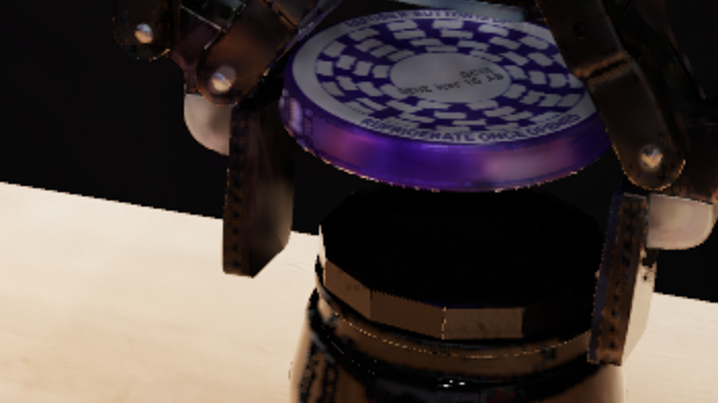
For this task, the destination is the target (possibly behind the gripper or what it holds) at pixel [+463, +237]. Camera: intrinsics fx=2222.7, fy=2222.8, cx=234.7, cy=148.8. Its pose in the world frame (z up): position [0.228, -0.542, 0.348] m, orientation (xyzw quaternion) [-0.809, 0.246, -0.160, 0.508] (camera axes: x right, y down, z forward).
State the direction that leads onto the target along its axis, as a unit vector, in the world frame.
[0.00, 0.00, -1.00]

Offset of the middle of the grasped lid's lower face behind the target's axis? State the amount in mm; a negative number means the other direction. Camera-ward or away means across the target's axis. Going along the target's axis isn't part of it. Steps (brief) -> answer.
Bottom at [447, 114], target at [463, 237]
Gap along the axis ≈ 29.4 mm
Pushed straight on, it lands at [440, 244]
Its miss has a component of 8.5 px toward the viewer
Scale that way ≈ 2.27 px/mm
Offset = 8.5 / 2.27 = 3.7 mm
Answer: -3.7

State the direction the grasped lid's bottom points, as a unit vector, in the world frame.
[0.01, 0.02, -1.00]

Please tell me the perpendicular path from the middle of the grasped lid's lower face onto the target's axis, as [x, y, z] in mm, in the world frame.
[5.9, -0.2, 0.0]

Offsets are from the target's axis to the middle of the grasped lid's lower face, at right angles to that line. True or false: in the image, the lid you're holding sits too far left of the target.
True

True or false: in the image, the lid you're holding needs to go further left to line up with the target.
False

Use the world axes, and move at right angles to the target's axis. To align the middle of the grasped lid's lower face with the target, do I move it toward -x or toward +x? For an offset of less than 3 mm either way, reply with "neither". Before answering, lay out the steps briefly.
Move to the right ≈ 4.6 mm, along [0.76, -0.65, 0.00]
Move away from the viewer ≈ 3.7 mm, along [0.65, 0.76, 0.00]
x: 4.6 × 0.76 + 3.7 × 0.65 = 5.9 mm
Answer: +x

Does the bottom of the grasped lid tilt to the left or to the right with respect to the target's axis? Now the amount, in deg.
0 degrees

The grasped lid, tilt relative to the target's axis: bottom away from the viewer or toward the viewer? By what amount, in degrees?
1 degree away
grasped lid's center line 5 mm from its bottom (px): [449, 91]
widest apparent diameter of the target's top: 289 px
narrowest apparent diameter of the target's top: 134 px
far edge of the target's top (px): [466, 174]
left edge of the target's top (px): [319, 229]
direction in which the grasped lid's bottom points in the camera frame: [-0.01, 0.89, 0.45]
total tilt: 1 degree
